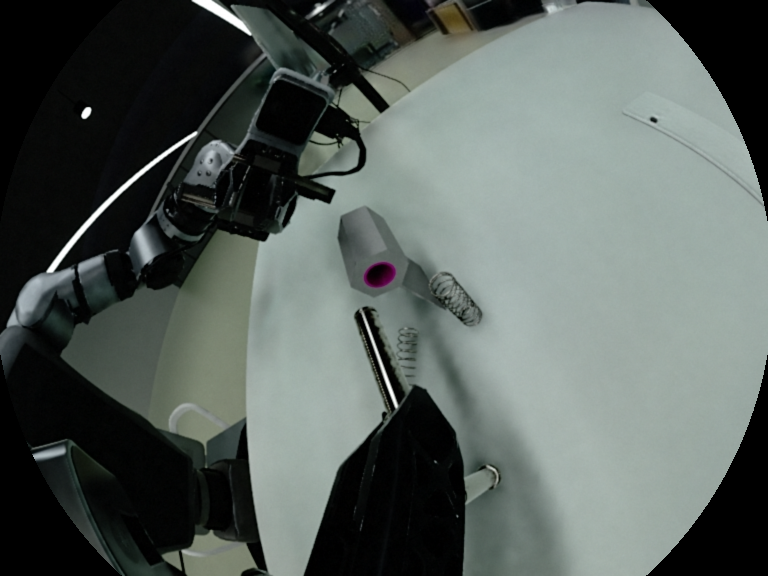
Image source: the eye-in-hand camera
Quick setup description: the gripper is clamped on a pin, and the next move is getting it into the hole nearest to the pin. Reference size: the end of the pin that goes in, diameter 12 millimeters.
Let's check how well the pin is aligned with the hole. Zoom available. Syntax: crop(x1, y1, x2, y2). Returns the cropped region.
crop(290, 190, 490, 390)
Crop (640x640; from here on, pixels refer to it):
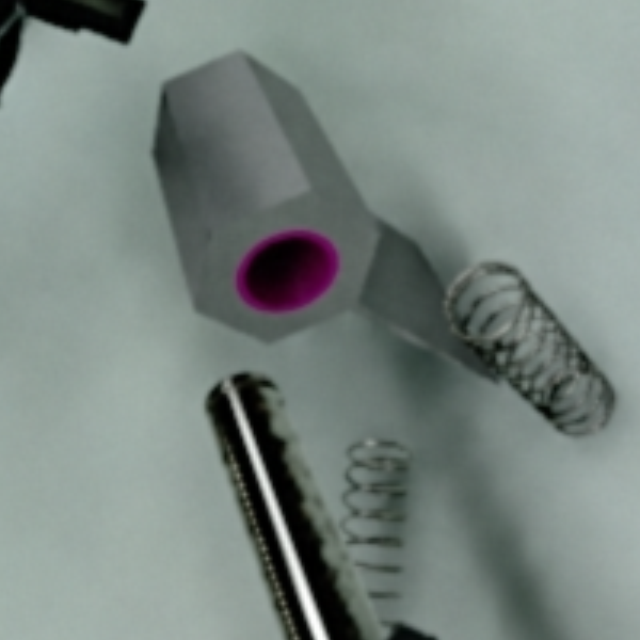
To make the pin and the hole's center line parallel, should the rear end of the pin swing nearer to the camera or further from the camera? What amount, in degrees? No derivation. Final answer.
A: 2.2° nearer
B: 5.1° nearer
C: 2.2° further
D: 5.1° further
C
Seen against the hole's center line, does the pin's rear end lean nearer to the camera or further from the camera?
Nearer
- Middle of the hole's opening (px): [288, 272]
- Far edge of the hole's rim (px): [297, 303]
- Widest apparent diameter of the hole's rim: 91 px
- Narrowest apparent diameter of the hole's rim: 65 px
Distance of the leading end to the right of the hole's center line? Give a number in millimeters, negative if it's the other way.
-14.3
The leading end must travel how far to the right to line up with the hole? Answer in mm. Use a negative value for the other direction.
+14.3
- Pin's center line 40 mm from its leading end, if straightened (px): [313, 625]
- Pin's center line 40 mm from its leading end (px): [324, 616]
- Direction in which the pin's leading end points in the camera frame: [-0.31, -0.63, 0.71]
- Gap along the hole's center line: 24.7 mm
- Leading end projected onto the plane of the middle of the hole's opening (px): [208, 292]
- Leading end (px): [240, 397]
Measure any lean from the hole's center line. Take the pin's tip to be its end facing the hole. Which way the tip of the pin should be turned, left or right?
It should be turned to the right.
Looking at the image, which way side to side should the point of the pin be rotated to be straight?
Right
